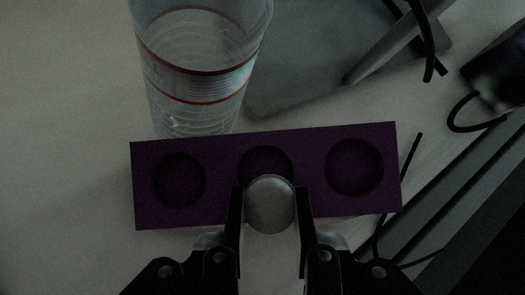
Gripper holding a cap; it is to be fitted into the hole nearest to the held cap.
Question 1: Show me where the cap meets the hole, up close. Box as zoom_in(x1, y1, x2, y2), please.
zoom_in(170, 100, 350, 280)
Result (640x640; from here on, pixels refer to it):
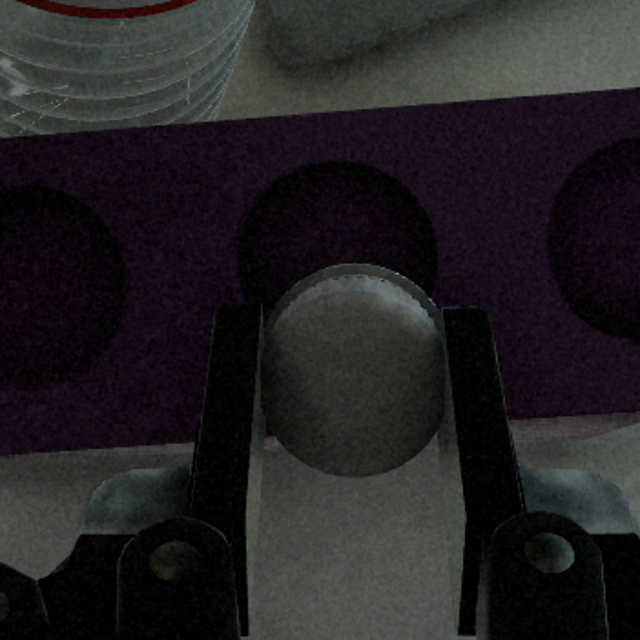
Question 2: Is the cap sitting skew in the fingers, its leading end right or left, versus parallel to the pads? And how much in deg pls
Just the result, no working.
2° right
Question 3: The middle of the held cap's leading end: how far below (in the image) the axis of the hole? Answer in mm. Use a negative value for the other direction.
12
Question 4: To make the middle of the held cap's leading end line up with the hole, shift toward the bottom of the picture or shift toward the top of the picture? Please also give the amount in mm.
12 mm up
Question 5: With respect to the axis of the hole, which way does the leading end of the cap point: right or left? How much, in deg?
0°
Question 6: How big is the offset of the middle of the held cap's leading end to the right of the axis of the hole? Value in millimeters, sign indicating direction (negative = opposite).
3
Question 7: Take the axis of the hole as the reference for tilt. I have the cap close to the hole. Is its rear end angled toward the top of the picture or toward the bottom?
Bottom
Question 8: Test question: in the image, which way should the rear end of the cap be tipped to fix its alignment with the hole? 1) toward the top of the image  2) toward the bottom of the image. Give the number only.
1
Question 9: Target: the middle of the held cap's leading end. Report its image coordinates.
[355, 356]
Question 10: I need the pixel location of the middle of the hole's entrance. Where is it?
[335, 264]
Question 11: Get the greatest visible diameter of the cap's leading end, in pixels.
190
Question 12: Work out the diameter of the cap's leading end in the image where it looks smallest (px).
184
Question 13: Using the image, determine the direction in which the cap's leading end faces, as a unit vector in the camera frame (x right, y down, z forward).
[0.04, -0.10, 0.99]
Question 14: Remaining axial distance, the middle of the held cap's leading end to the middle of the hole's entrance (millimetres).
Unclear from nearly end-on: probably 8 to 28 mm. A side view would settle it.
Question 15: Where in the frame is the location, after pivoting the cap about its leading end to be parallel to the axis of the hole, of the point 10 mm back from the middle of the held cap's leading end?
[354, 365]
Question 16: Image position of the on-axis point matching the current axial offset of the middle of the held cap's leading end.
[331, 270]
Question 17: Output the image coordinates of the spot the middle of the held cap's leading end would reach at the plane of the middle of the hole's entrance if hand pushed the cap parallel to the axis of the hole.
[357, 343]
